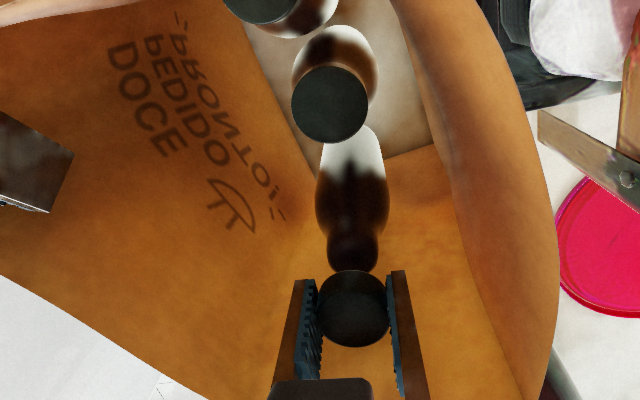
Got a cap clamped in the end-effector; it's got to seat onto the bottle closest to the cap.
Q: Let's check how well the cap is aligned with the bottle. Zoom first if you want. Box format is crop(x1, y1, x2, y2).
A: crop(270, 220, 400, 350)
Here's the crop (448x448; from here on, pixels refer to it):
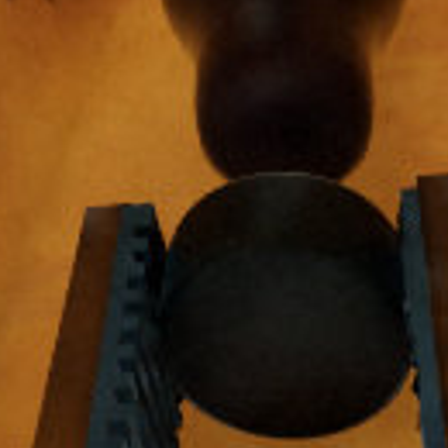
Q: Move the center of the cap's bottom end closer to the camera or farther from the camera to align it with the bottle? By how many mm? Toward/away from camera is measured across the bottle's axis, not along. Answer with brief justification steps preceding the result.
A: Leading end at (286, 267), bottle at (284, 144)
Gap along the axis ≈ 21.0 mm
Pushed straight on, it lands at (285, 169)
Its miss has a component of 25.3 px farther from the camera
Scale that way ≈ 5.62 px/mm
Offset = 25.3 / 5.62 = 4.5 mm
So: Closer, 4.5 mm
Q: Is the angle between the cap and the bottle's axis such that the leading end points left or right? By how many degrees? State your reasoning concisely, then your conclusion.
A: Leading end at (286, 267)
10 mm back along its center line: (285, 321)
If it were straight, that would be at (287, 321)
The difference has a component of 2.2 px left
At about 8.06 px/mm, that's 2.2 / 8.06 = 0.3 mm
Its rear end leans asin(0.3 / 10) = 2° that way, so its leading end points right
So: Right, 2°
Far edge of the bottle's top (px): (285, 203)
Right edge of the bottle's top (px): (359, 144)
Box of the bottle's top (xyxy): [212, 82, 358, 202]
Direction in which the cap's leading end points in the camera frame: [0.10, -0.44, 0.89]
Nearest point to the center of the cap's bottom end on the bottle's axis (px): (286, 240)
